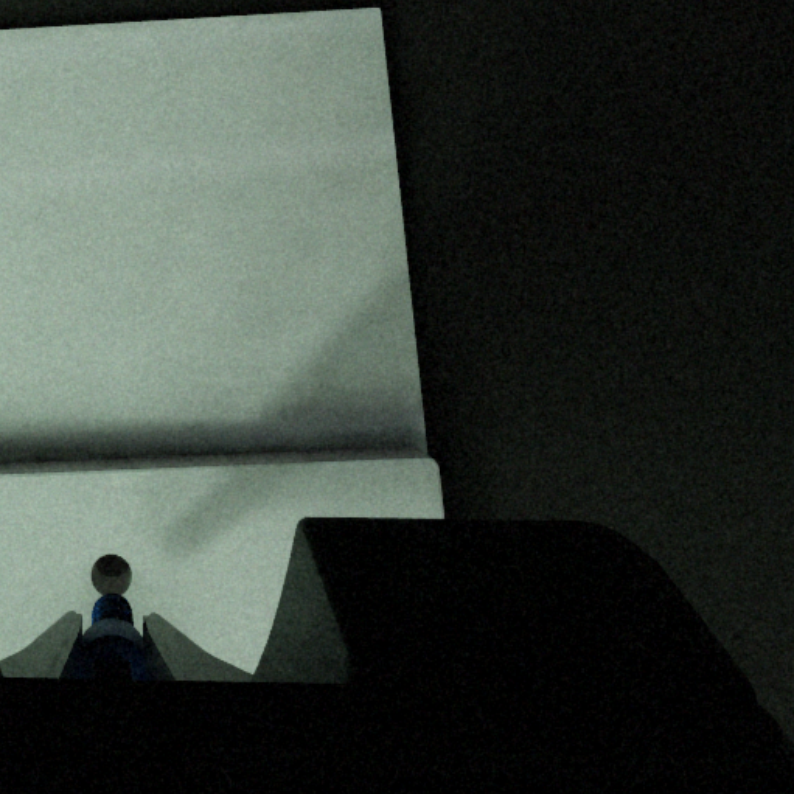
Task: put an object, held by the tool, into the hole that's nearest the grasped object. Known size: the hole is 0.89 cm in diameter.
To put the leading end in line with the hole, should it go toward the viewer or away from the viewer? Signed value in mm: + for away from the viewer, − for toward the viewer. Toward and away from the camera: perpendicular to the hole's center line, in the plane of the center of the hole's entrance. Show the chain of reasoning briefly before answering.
Leading end at (112, 613), hole at (111, 575)
Gap along the axis ≈ 17.6 mm
Pushed straight in, it lands at (113, 585)
Its miss has a component of 9.9 px away from the viewer
Scale that way ≈ 4.72 px/mm
Offset = 9.9 / 4.72 = 2.1 mm
Answer: -2.1
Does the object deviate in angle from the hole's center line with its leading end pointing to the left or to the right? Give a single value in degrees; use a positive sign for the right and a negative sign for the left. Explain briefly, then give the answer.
Leading end at (112, 613)
20 mm back along its center line: (111, 653)
If it were straight, that would be at (110, 653)
The difference has a component of 0.7 px to the right
At about 5.6 px/mm, that's 0.7 / 5.6 = 0.1 mm
Its back end leans asin(0.1 / 20) = 0° that way
Answer: 0
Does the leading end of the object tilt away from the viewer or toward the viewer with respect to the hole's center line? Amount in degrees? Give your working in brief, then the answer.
Leading end at (112, 613)
20 mm back along its center line: (111, 653)
If it were straight, that would be at (110, 653)
The difference has a component of 0.3 px away from the viewer
At about 6.0 px/mm, that's 0.3 / 6.0 = 0.0 mm
Its back end leans asin(0.0 / 20) = 0° that way
Answer: 0°
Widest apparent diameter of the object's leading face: 44 px
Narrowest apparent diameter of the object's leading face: 40 px
